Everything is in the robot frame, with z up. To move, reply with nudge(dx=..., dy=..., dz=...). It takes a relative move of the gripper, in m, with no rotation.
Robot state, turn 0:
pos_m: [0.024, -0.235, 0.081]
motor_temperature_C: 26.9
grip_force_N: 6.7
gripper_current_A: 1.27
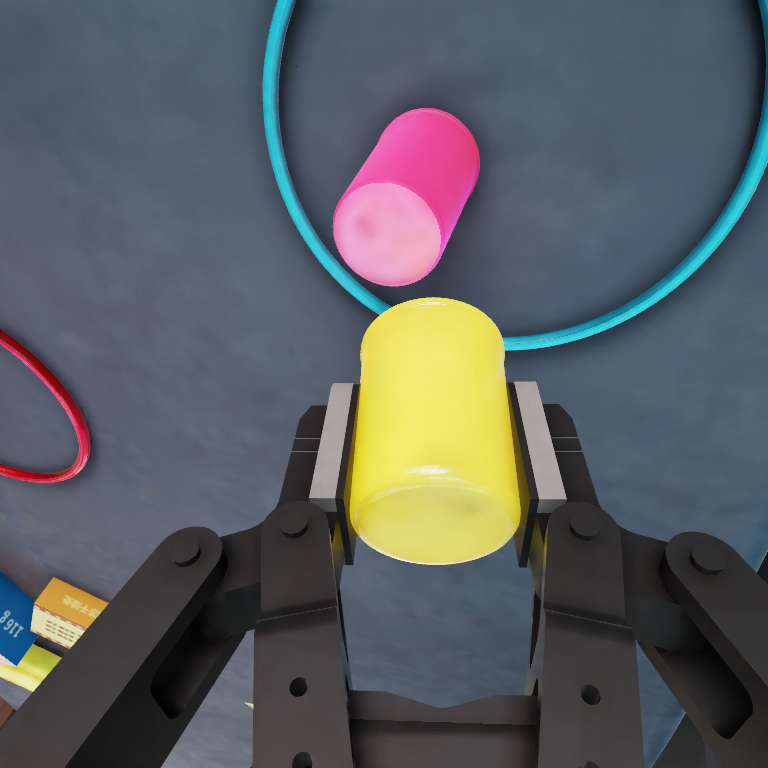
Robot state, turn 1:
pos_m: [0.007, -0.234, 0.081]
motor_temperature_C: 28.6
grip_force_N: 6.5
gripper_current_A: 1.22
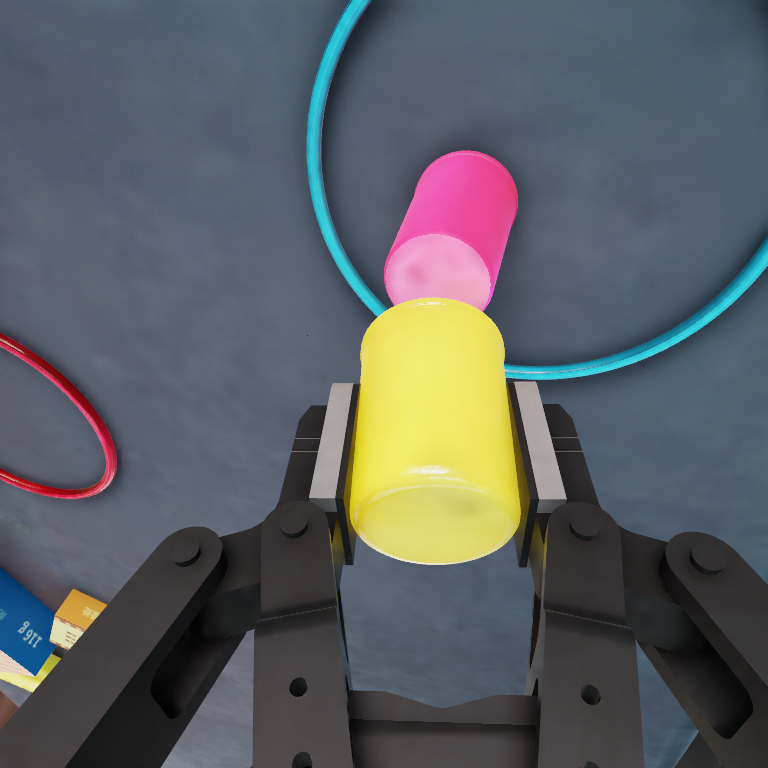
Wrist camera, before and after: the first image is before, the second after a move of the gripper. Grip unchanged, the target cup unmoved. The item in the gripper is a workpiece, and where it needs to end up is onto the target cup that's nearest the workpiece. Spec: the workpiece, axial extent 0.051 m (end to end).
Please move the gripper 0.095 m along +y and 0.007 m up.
nudge(dx=0.000, dy=0.095, dz=0.007)
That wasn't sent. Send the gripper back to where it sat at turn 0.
nudge(dx=0.017, dy=-0.001, dz=0.000)
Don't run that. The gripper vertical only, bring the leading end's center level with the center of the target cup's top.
nudge(dx=0.000, dy=0.000, dz=-0.006)
